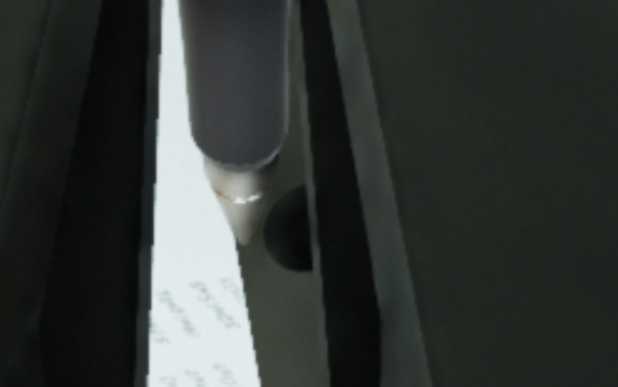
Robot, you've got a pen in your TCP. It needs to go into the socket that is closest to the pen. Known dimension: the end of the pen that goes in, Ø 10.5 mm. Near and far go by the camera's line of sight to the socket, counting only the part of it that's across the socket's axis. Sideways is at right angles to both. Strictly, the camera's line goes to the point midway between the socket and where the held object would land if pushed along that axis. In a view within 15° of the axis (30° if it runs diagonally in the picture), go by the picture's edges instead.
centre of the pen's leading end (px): (244, 242)
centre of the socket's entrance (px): (308, 226)
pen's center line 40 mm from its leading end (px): (234, 35)
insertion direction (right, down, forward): [0.41, 0.45, 0.80]
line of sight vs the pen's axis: 30°
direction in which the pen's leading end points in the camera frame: [0.05, 0.56, 0.82]
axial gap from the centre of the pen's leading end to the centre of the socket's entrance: 1.4 mm
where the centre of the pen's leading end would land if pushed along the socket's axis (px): (248, 246)
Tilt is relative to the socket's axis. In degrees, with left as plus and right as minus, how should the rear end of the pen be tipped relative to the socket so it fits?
+20°
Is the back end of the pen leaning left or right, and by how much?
Right, 20°
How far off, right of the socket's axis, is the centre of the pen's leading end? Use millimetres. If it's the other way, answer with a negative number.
-7.0
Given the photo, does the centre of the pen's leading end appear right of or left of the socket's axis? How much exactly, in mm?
left, 7.0 mm
